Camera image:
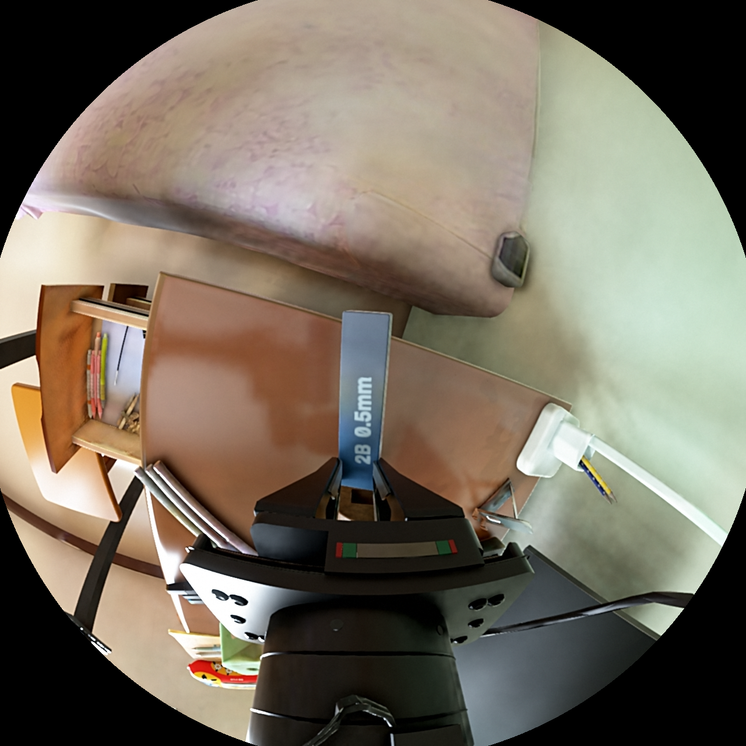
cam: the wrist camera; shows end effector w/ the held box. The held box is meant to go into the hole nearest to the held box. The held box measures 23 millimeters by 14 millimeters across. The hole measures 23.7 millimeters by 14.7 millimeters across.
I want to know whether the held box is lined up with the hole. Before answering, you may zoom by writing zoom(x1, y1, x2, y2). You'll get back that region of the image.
zoom(270, 330, 490, 550)
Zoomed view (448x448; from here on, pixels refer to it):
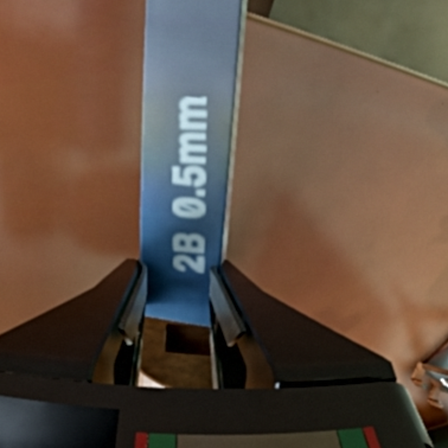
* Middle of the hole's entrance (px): (200, 340)
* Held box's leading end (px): (181, 308)
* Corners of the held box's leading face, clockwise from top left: (151, 289), (221, 300), (214, 328), (139, 315)
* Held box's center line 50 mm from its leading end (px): (189, 161)
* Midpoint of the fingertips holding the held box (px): (179, 283)
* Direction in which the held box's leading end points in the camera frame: [-0.06, 0.96, 0.27]
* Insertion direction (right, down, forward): [-0.08, 0.96, 0.25]
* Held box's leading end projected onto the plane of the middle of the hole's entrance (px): (178, 347)
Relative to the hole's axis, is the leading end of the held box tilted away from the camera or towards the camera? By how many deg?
Away, 1°
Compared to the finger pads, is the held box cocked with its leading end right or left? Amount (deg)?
0°
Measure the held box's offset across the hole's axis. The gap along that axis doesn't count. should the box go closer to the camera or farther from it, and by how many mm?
farther from the camera, 4.3 mm
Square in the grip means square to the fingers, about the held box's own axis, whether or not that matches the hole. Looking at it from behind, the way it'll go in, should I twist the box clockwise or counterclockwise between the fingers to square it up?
counterclockwise
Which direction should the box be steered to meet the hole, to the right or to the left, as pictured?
It should be steered to the right.
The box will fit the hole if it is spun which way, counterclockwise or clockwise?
counterclockwise
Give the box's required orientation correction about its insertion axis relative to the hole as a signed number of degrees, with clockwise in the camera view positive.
-8°
